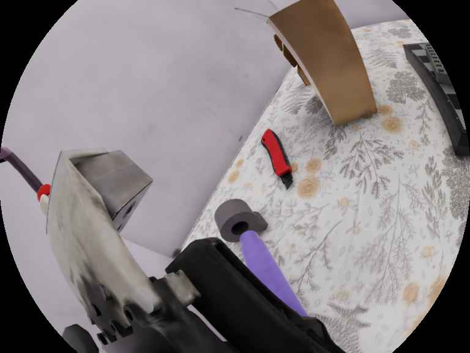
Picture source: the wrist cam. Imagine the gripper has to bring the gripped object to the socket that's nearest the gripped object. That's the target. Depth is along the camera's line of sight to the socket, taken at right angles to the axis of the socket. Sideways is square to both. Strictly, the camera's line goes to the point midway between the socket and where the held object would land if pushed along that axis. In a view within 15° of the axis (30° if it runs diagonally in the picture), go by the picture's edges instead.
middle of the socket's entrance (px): (240, 228)
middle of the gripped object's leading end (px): (248, 237)
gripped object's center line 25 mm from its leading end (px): (254, 249)
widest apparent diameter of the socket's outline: 18 px
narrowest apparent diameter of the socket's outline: 12 px
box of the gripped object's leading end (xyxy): [239, 229, 257, 244]
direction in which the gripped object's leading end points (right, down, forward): [-0.21, -0.30, 0.93]
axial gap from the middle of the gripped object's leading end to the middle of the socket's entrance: 24.5 mm
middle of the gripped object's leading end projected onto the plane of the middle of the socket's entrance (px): (241, 225)
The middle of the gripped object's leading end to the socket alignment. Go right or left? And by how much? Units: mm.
3.7 mm left
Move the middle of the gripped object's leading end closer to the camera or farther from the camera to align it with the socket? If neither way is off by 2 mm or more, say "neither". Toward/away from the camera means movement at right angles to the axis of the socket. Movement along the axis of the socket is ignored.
farther
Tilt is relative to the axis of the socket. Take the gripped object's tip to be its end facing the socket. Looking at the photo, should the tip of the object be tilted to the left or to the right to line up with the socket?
To the left.
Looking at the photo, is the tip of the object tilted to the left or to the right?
To the right.
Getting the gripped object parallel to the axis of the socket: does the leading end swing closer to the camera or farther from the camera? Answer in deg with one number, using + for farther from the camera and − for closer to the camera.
-10
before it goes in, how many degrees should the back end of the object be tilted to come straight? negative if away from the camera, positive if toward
-10°
